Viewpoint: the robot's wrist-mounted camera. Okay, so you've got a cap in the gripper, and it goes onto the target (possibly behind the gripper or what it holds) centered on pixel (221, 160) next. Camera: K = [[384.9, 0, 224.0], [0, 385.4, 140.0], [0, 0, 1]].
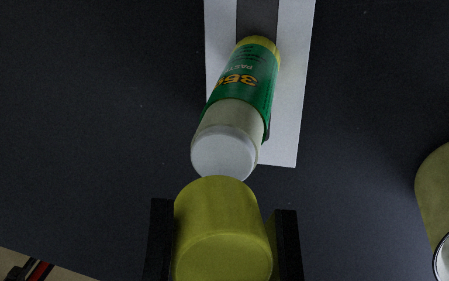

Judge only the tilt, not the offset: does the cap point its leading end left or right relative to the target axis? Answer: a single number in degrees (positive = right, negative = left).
-14

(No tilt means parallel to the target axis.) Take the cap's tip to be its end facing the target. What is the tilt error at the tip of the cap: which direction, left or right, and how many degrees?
Left, 14°

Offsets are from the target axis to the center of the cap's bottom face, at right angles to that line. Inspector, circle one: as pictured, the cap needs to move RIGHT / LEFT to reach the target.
Left

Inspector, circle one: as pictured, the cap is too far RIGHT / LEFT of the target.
Right

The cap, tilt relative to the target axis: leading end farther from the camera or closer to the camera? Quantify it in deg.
farther, 11°

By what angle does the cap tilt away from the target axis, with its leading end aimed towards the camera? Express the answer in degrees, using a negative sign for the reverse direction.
-11

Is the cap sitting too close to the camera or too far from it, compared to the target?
Too far

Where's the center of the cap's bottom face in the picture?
(215, 211)

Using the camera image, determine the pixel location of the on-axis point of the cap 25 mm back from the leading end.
(221, 261)

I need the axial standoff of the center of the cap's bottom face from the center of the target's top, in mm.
17.3 mm

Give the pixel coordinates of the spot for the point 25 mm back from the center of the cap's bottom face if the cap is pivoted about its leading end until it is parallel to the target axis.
(198, 267)

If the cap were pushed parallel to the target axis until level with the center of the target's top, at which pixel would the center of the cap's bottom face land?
(224, 181)
